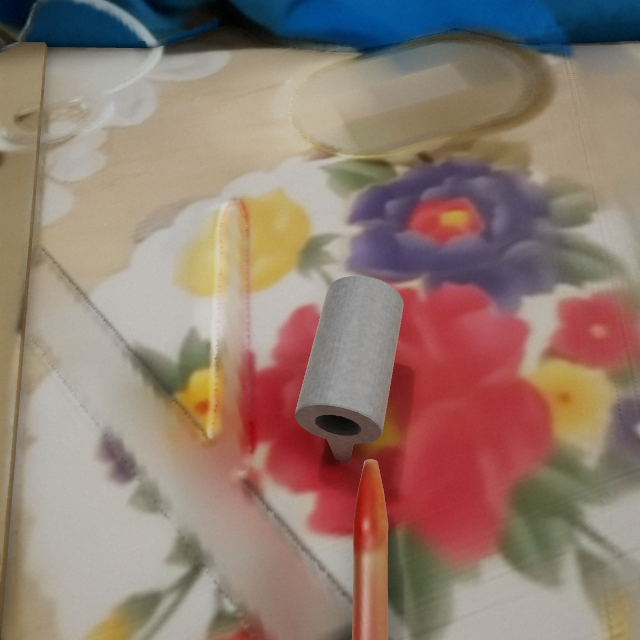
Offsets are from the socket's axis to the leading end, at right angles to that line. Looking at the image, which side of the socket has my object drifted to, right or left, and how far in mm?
Right, 13 mm
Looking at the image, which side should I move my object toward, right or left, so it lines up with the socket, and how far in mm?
Left, 13 mm
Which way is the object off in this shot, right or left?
It's off to the right.
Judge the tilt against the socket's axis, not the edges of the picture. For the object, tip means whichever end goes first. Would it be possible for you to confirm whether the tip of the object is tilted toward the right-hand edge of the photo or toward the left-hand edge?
It is tilted toward the left-hand edge.
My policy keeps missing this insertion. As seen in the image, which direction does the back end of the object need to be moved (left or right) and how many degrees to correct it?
Left, 9 degrees
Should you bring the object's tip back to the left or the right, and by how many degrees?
The right, 9°
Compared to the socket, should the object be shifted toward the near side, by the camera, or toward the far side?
Toward the near side, 2 mm.
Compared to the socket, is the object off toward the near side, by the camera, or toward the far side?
Toward the far side, 2 mm.
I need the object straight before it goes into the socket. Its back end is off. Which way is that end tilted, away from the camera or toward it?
Toward the camera.
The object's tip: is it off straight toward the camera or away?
Away, by 2°.
